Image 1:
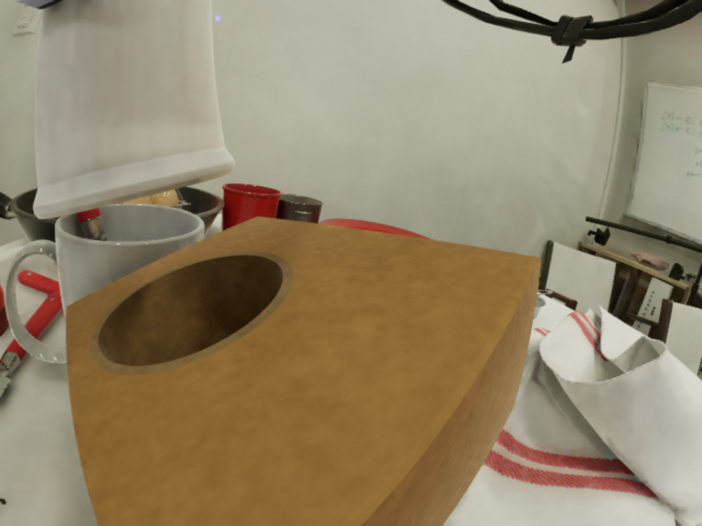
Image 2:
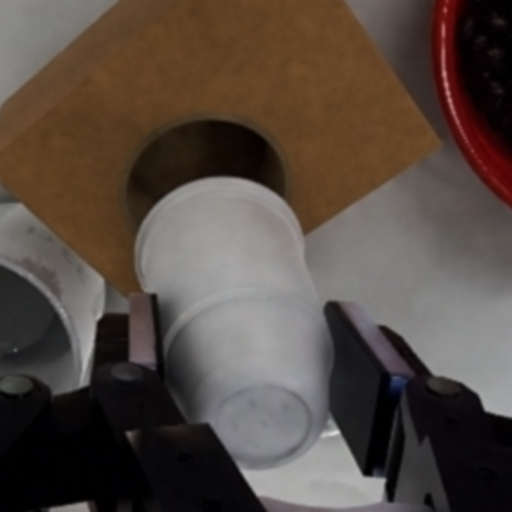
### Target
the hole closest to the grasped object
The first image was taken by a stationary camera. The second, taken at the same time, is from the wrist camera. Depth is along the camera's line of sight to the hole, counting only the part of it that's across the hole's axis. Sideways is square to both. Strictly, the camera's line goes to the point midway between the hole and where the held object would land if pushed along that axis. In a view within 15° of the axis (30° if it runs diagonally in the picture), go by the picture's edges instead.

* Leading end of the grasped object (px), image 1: (134, 188)
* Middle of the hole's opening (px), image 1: (185, 298)
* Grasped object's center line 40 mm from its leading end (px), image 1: (125, 15)
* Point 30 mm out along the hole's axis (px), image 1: (144, 177)
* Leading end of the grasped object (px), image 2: (218, 253)
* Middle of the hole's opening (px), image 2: (205, 193)
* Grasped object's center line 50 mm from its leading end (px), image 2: (244, 358)
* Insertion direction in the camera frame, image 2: [-0.01, -0.55, 0.84]
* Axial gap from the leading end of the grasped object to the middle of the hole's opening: 28 mm
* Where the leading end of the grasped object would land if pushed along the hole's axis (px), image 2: (206, 201)
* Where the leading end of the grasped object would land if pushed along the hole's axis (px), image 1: (174, 301)
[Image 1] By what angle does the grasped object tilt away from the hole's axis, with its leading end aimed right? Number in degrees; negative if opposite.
-7
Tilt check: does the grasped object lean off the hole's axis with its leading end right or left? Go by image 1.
Left
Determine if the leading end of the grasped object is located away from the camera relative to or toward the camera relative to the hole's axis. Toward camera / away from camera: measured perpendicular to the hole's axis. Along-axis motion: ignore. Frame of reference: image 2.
Away
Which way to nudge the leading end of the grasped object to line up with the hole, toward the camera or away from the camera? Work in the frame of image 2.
Toward
